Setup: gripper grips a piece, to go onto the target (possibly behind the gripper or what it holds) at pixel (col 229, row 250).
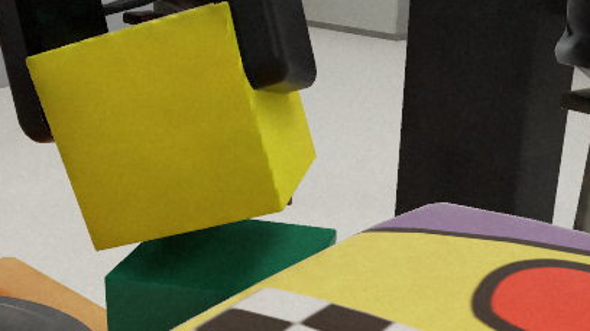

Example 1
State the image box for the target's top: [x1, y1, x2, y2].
[101, 209, 338, 302]
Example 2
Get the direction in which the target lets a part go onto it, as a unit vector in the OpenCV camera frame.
[-0.04, 0.93, 0.37]
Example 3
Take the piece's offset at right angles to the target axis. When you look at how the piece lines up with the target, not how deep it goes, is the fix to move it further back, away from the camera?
No
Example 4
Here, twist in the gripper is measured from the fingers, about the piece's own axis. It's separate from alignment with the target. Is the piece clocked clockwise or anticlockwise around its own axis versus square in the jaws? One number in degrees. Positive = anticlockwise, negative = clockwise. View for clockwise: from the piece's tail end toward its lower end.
+1
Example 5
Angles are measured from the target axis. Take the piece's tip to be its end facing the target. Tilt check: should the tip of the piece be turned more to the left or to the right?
left
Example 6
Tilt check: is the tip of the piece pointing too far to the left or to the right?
right
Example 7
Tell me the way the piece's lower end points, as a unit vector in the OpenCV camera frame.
[0.26, 0.92, 0.29]
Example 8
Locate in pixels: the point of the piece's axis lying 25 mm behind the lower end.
x=164, y=42
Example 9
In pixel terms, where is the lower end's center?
x=214, y=200
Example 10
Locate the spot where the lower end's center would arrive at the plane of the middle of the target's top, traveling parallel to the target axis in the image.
x=214, y=247
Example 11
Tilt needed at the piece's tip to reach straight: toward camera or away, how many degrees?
Away, 6°
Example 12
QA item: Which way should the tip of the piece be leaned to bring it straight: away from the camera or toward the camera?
The tip should be leaned 6° away from the camera.
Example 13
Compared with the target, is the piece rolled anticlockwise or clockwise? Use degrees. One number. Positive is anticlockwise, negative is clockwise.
+4
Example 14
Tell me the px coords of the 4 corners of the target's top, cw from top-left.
x=101, y=275, x=175, y=209, x=338, y=228, x=297, y=302
